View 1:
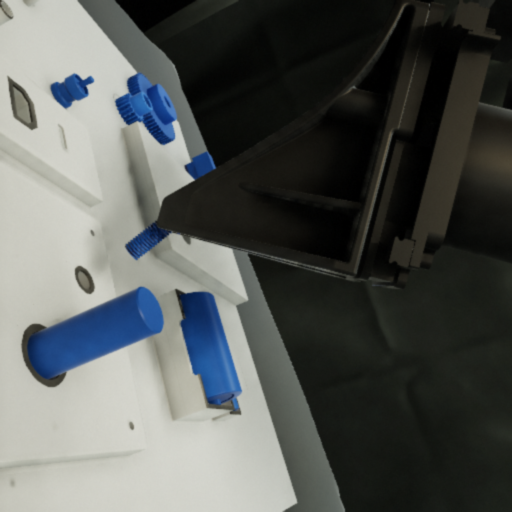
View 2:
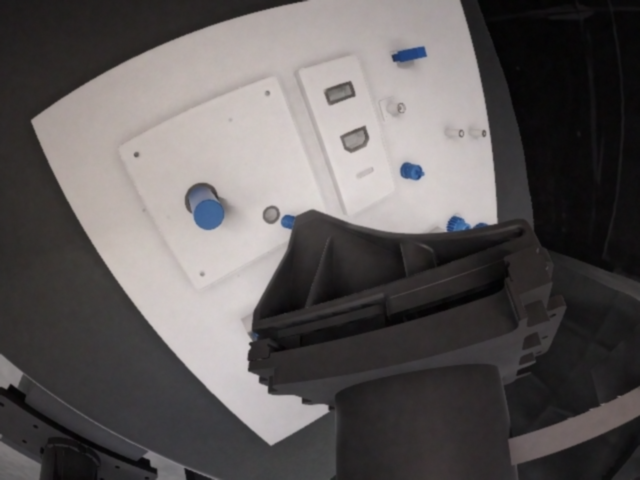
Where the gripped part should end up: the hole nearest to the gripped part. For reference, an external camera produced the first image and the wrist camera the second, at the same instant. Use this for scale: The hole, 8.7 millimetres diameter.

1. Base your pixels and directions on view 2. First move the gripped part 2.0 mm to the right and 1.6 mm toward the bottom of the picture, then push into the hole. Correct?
No. That move goes the wrong way. Tilt the gripped part's rear end 17° to the left and 3° toward the bottom of the picture, pivoting on its leading end. Move the gripped part 2.0 mm to the left and 1.6 mm toward the bottom of the picture. Then slide it straight in.
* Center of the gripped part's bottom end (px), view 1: (130, 252)
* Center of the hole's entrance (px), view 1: (84, 279)
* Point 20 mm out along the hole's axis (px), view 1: (125, 261)
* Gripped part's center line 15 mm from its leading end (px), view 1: (159, 230)
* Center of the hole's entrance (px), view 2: (271, 214)
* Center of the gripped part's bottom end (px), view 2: (286, 221)
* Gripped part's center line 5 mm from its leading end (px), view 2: (291, 222)
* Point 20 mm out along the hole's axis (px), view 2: (281, 222)
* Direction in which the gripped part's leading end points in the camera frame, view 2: [-0.69, -0.20, 0.70]
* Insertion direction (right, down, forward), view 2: [-0.45, -0.31, 0.84]
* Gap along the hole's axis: 23.7 mm
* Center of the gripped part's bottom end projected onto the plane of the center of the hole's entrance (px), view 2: (274, 212)
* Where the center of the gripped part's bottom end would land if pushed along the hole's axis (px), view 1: (82, 274)
